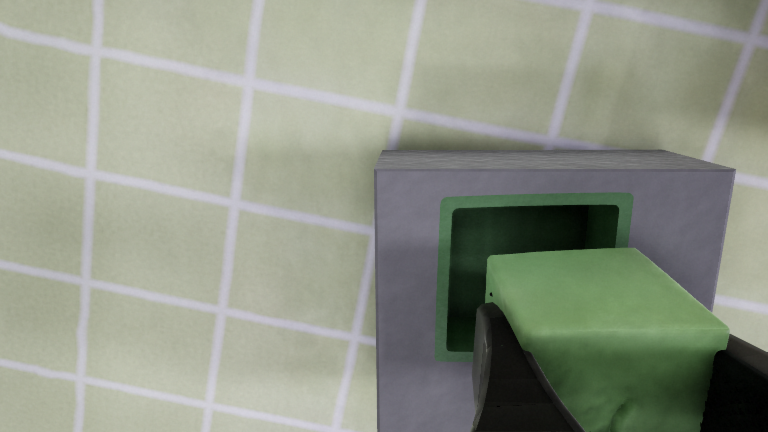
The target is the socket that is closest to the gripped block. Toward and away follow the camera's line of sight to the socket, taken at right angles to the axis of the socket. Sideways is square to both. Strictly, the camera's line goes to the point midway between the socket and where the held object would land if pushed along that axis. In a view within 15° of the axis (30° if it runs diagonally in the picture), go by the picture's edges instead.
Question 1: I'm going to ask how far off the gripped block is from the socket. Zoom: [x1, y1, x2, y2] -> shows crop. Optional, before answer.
[338, 2, 768, 432]
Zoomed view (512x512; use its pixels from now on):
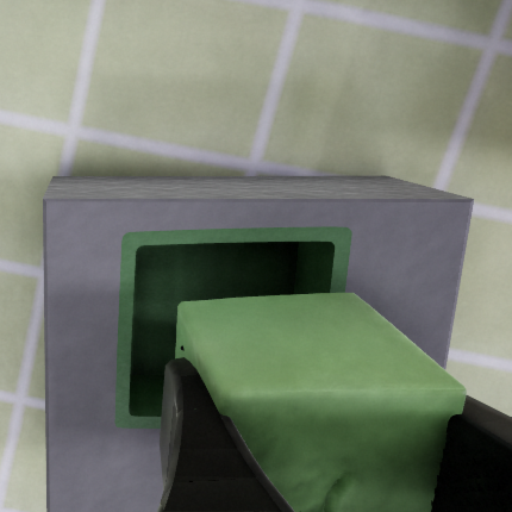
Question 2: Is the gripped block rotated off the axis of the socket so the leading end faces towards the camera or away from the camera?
Towards
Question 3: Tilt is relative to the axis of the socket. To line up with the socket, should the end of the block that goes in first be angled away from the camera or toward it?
away
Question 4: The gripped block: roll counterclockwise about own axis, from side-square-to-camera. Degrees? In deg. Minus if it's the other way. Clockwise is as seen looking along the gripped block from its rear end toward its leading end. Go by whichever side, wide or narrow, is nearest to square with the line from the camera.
-34
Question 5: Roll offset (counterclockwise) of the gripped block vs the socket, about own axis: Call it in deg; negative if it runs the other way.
1
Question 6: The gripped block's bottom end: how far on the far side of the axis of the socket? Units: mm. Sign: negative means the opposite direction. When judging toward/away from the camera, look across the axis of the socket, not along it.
8.5
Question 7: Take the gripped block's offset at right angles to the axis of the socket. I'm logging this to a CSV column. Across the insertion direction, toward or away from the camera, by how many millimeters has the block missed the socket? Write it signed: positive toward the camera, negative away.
-8.5
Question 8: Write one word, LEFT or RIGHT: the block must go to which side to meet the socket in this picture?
LEFT
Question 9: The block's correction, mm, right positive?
-1.3 mm
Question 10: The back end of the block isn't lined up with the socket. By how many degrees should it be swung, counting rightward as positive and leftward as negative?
-2°
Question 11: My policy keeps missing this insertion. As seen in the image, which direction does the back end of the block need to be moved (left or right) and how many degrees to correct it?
Left, 2 degrees
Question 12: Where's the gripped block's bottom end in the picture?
(260, 374)
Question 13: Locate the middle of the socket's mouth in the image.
(227, 332)
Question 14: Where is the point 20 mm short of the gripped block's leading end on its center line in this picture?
(298, 430)
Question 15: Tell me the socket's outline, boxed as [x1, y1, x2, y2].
[128, 240, 335, 419]
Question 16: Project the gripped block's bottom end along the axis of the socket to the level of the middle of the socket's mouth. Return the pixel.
(252, 361)
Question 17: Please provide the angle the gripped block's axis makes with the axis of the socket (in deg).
4
